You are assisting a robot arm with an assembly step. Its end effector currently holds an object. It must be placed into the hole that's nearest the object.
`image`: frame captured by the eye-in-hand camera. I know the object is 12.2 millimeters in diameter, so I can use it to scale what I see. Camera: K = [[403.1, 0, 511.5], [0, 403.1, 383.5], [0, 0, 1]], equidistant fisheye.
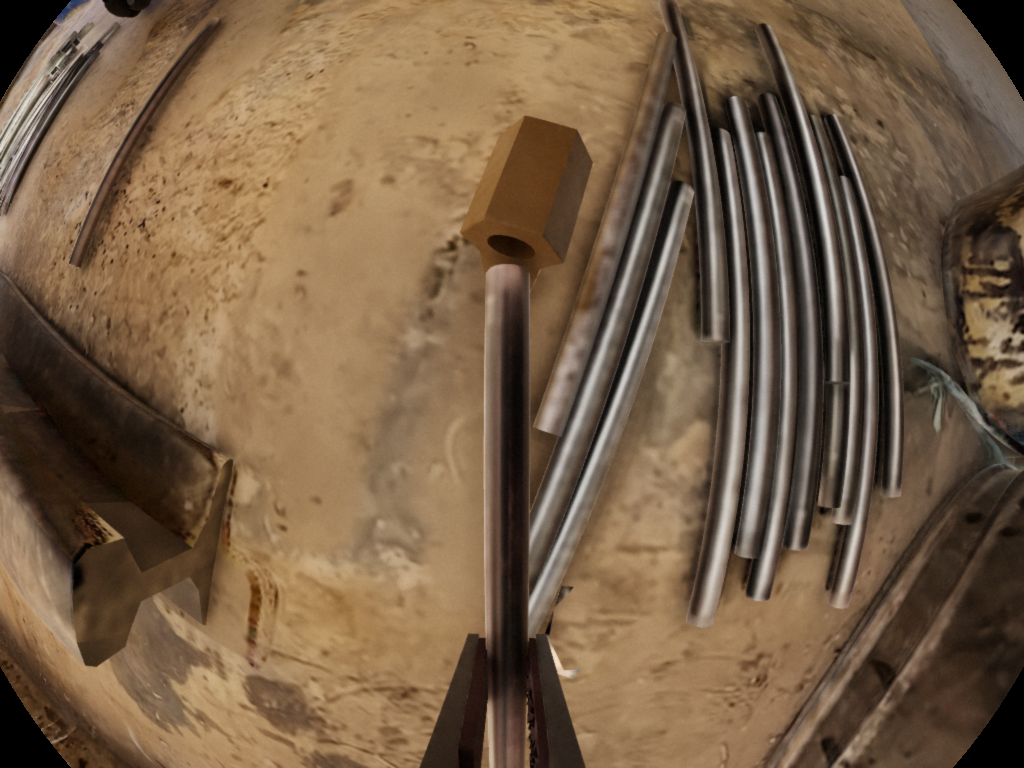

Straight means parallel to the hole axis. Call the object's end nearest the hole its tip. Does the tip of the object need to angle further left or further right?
Further right
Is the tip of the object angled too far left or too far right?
Too far left
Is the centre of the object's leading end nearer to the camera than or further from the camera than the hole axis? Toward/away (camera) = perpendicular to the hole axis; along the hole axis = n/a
Further
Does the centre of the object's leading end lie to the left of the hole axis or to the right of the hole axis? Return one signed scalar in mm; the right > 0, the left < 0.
+1.1
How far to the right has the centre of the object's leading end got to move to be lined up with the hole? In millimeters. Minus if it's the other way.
-1.1
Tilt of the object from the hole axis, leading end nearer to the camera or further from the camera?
Further
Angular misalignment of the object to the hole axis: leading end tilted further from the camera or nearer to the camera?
Further
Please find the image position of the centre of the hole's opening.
[511, 247]
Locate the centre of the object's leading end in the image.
[507, 270]
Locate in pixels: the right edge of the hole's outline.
[535, 255]
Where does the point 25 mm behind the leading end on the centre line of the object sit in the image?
[507, 357]
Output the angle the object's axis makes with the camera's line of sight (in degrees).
69
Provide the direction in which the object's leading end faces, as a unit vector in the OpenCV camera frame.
[0.00, -1.00, 0.09]
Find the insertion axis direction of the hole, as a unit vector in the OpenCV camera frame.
[0.29, -0.95, 0.08]
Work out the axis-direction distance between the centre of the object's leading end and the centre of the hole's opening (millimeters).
3.4
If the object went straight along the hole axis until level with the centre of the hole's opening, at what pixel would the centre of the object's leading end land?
[511, 260]
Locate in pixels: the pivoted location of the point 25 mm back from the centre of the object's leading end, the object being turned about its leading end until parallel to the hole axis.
[480, 354]
